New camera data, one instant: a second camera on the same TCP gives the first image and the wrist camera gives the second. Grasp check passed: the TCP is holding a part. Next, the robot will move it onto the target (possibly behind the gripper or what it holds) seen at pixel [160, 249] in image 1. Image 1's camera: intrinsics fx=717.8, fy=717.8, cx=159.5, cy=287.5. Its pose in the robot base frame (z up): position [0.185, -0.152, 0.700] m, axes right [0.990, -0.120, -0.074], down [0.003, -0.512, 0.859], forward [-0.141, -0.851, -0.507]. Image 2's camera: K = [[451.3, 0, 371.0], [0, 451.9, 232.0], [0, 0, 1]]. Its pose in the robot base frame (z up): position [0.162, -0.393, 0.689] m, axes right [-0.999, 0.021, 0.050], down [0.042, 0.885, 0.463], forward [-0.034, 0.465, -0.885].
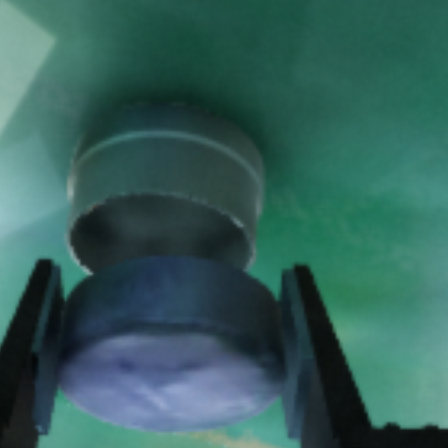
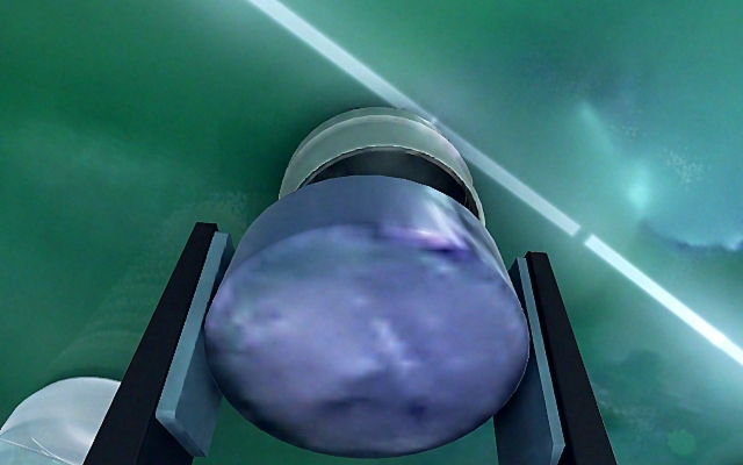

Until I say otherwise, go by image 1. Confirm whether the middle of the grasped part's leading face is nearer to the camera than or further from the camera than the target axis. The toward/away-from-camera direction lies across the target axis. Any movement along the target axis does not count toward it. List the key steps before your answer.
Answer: Image 1: leading end at (171, 323), target at (160, 249)
Image 2: leading end at (367, 299), target at (381, 243)
Let g be the gap along the axis, d the offset away from image 1's camera, and s the offset to the right in image 1
s ≈ 5.0 mm
In image 1 it looks 20.6 mm out along the axis: 0.83 g + 0.55 d - 0.01 s = 20.6
In image 2 it looks 12.1 mm out along the axis: 0.49 g - 0.84 d - 0.23 s = 12.1
Solving: g = 25.5 mm, d = -0.9 mm
Answer: Nearer

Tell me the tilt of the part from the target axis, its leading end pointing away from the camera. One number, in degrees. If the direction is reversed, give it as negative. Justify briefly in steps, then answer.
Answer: If it were straight, the part would be seen about 62° from end-on
It's seen about 57° from end-on
Its tail end leans 62 - 57 = 5° nearer to the camera, so its leading end points further from the camera
Answer: 5

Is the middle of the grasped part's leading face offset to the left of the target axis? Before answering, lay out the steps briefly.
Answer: Leading end at (171, 323), target at (160, 249)
Gap along the axis ≈ 25.4 mm
Pushed straight on, it lands at (177, 248)
Its miss has a component of 16.3 px to the right
Scale that way ≈ 3.3 px/mm
Offset = 16.3 / 3.3 = 4.9 mm
Answer: No

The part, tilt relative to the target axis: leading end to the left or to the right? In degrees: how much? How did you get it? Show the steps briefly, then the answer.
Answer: Leading end at (171, 323)
20 mm back along its center line: (170, 385)
If it were straight, that would be at (166, 388)
The difference has a component of 3.4 px to the right
At about 3.71 px/mm, that's 3.4 / 3.71 = 0.9 mm
Its tail end leans asin(0.9 / 20) = 3° that way, so its leading end points to the left
Answer: Left, 3°
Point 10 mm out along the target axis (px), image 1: (158, 277)
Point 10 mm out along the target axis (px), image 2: (384, 261)
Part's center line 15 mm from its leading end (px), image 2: (366, 348)
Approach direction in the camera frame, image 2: [-0.05, -0.46, 0.88]
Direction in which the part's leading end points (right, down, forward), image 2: [0.01, -0.54, 0.84]
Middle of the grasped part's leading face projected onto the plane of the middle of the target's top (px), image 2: (363, 244)
